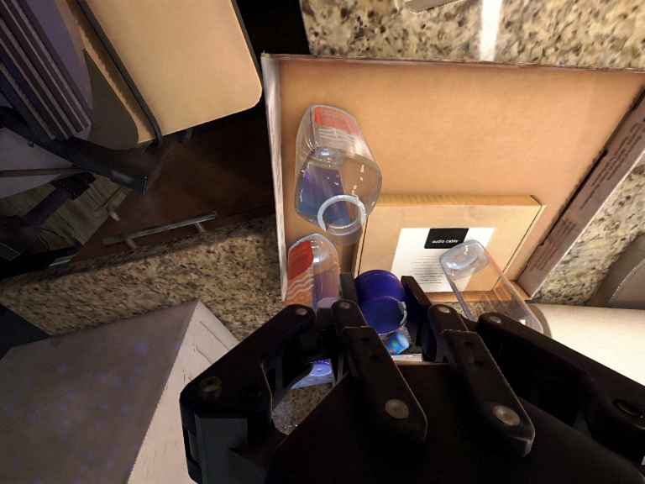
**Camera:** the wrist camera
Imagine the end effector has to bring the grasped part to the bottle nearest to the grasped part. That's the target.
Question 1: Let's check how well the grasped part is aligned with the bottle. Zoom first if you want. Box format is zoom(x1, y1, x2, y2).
zoom(270, 210, 420, 360)
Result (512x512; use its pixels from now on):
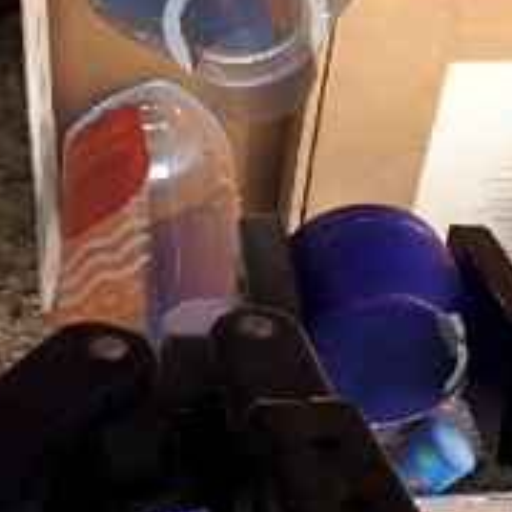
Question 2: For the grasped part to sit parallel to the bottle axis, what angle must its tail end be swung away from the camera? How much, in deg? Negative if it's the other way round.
+9
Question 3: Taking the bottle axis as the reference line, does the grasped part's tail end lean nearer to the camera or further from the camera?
nearer
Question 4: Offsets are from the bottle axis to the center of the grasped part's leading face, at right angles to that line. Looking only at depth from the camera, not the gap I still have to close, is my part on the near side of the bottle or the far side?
It's on the far side.
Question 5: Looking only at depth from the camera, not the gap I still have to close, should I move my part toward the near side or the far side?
Toward the near side.
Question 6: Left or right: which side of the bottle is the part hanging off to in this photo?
right
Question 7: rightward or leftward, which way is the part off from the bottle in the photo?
rightward
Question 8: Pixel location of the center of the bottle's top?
(256, 78)
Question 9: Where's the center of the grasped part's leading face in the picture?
(359, 271)
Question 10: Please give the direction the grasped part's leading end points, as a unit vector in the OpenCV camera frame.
[0.00, -0.52, 0.85]
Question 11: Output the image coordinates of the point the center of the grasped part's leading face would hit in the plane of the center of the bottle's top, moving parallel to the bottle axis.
(322, 127)
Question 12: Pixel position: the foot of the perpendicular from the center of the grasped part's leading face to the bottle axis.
(283, 222)
